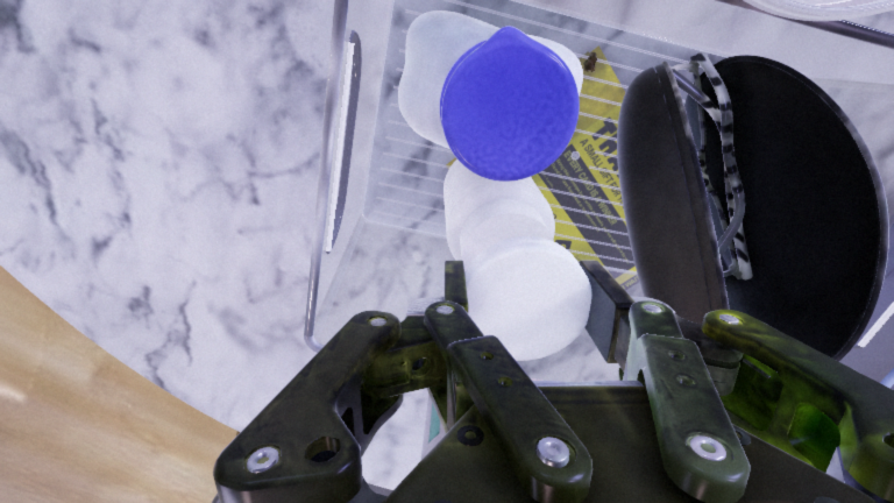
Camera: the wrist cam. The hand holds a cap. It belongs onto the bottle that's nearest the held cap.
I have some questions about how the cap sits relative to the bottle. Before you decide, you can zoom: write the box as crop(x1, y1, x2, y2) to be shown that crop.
crop(430, 160, 660, 390)
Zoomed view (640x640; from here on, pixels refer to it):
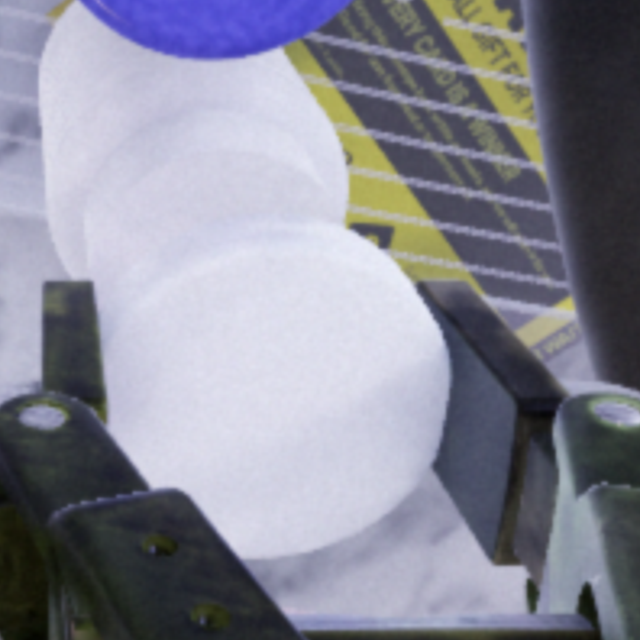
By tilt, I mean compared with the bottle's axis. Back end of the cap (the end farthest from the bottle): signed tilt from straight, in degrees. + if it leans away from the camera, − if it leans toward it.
-2.5°
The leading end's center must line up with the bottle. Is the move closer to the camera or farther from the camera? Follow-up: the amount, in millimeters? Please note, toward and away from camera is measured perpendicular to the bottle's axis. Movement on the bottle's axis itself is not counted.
farther, 0.4 mm
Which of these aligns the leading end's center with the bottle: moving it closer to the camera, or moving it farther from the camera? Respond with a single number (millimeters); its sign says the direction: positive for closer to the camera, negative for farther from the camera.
-0.4
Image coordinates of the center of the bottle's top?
(219, 269)
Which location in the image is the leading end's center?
(255, 369)
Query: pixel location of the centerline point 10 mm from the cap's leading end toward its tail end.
(269, 410)
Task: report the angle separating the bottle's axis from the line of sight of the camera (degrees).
29.9°
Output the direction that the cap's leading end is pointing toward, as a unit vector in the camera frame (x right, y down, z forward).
[-0.02, -0.43, 0.90]
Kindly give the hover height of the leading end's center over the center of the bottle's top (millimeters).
29.6 mm
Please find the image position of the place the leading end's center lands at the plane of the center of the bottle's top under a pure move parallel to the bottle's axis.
(220, 267)
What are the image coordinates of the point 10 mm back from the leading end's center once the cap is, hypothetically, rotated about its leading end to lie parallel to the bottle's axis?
(270, 412)
